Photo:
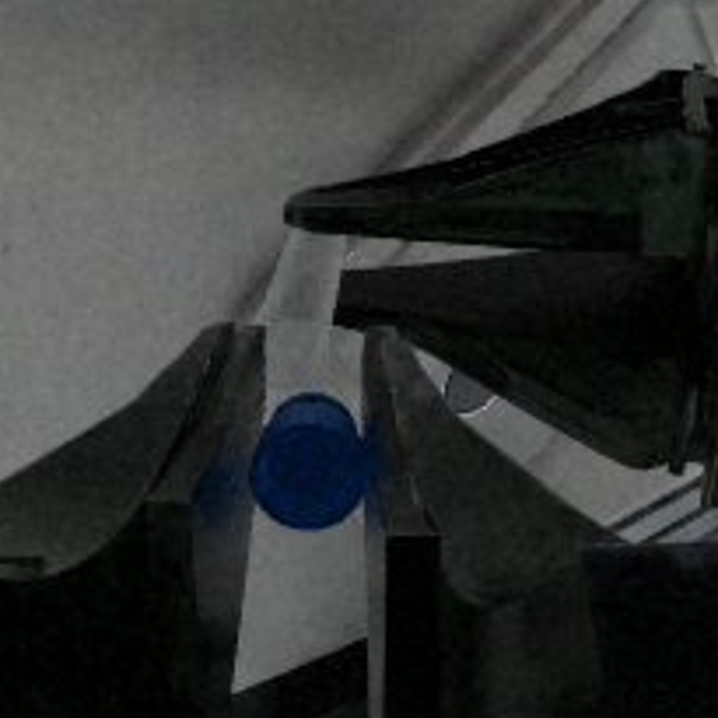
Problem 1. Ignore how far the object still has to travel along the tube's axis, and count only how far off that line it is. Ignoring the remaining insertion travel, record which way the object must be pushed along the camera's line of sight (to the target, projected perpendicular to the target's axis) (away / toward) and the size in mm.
Away, 4.2 mm
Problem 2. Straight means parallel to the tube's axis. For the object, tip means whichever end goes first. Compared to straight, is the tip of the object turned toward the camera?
No
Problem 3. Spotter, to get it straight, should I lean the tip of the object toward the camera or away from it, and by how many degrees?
Toward the camera, 8.2°
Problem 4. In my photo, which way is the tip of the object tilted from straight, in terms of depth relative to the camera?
Away from the camera
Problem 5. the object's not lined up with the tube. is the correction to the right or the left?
to the left
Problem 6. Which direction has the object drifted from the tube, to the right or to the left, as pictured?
It has drifted to the right.
